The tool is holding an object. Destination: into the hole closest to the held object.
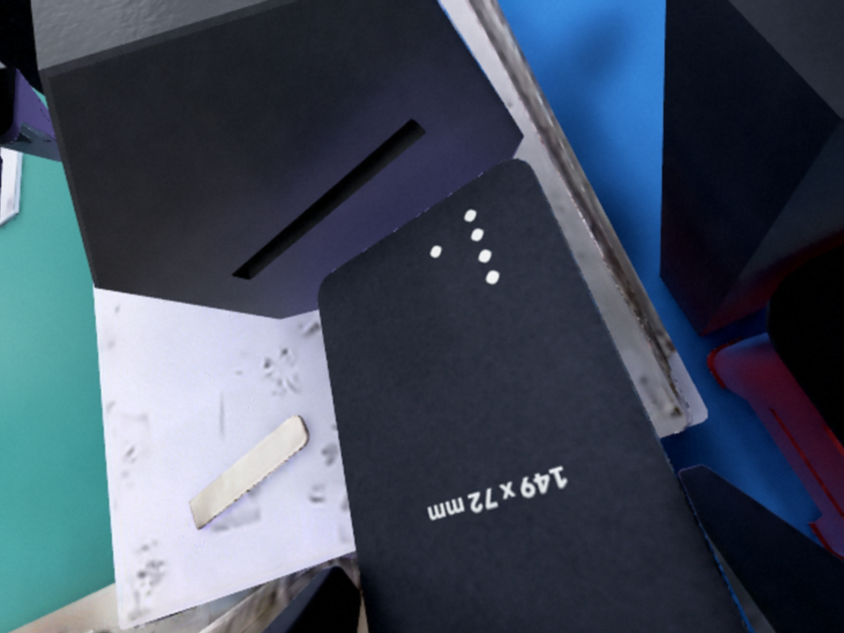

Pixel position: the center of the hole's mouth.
(320, 210)
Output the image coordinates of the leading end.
(407, 224)
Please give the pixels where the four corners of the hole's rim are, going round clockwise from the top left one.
(230, 275), (412, 117), (426, 132), (249, 280)
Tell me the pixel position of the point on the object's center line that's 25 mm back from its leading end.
(429, 302)
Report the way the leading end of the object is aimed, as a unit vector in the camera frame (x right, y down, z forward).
[-0.24, -0.87, 0.43]
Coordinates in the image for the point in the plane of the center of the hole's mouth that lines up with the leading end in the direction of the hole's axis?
(383, 172)
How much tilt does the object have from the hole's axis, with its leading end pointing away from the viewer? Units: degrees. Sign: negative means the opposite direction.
5
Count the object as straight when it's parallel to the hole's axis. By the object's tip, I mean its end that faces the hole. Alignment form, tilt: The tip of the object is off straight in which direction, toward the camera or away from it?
The tip is off straight by 5° away from the camera.
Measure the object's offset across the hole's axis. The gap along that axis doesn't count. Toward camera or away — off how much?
5.3 mm toward the camera.
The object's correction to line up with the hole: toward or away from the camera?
Away
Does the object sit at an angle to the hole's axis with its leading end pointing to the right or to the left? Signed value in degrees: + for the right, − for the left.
7
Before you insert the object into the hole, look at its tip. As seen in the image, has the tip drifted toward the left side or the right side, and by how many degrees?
The right side, 7 degrees
